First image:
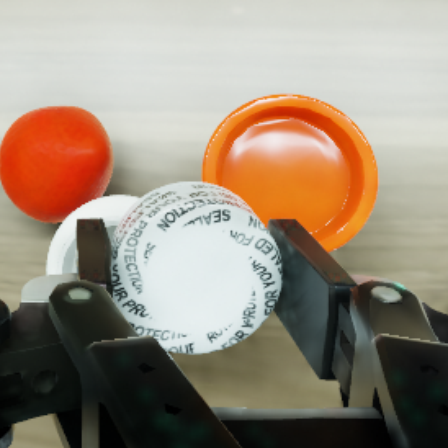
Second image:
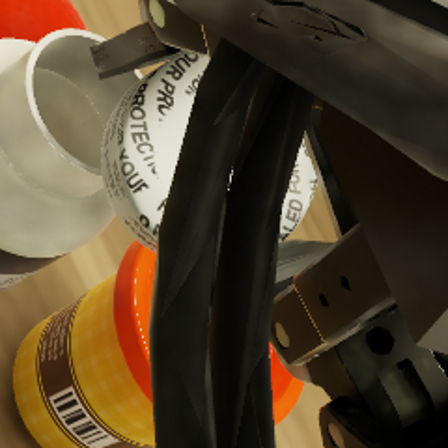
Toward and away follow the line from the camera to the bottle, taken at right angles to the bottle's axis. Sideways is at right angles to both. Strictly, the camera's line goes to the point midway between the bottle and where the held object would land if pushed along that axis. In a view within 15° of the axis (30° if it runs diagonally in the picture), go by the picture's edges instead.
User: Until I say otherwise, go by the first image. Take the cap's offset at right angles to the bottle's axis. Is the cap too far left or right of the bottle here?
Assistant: right
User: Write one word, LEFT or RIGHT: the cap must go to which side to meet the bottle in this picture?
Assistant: LEFT
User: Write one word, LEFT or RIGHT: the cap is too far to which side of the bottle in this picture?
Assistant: RIGHT
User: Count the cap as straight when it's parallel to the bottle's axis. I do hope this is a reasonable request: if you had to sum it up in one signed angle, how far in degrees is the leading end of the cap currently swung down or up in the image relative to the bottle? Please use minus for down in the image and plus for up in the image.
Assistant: +26°
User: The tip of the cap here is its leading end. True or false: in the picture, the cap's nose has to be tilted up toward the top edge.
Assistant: False
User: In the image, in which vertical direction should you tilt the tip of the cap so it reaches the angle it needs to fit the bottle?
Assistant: Down
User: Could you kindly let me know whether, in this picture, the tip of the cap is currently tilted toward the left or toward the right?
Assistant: The tip is tilted toward the left.
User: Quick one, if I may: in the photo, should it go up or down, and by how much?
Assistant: Down, 7 mm
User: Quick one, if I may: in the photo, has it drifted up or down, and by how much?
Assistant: Up, 7 mm
